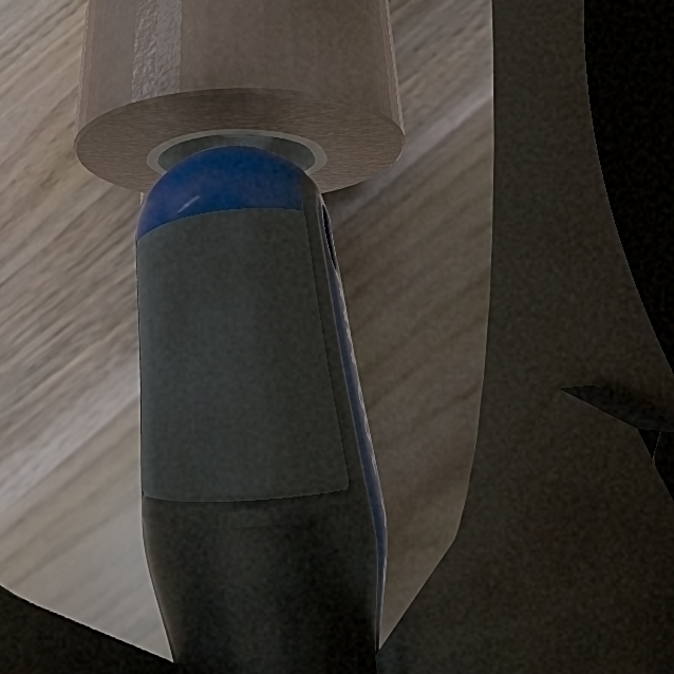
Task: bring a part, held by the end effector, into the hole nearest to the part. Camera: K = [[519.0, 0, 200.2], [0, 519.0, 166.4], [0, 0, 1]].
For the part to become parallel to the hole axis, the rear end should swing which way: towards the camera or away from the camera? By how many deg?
Away, 7°
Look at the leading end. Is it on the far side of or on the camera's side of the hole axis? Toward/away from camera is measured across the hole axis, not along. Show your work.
Leading end at [224, 159], hole at [236, 163]
Gap along the axis ≈ 5.3 mm
Pushed straight in, it lands at [224, 133]
Its miss has a component of 29.8 px towards the camera
Scale that way ≈ 1.67 px/mm
Offset = 29.8 / 1.67 = 17.8 mm
Answer: Camera's side
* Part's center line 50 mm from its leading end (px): [257, 464]
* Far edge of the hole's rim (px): [235, 185]
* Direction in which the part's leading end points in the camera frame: [-0.07, -0.90, 0.42]
